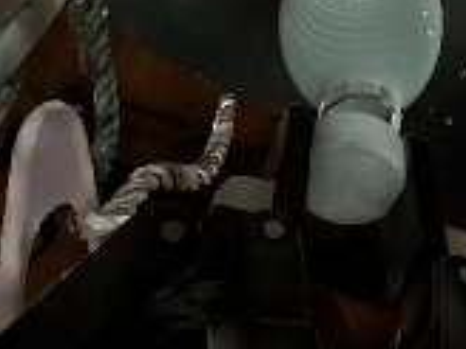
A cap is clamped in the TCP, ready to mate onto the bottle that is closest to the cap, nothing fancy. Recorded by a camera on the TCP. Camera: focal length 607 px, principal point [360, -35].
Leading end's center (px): [350, 153]
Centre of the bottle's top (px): [360, 126]
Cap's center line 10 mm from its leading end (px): [350, 181]
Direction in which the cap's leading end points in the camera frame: [-0.01, -0.44, 0.90]
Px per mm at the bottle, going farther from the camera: 2.7
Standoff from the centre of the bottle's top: 11.6 mm
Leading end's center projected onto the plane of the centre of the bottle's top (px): [350, 125]
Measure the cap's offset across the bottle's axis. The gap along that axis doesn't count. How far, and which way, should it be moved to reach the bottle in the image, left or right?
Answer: 2.9 mm right
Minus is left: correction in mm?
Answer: 2.9 mm
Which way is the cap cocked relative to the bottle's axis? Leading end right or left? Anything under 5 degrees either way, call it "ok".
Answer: ok
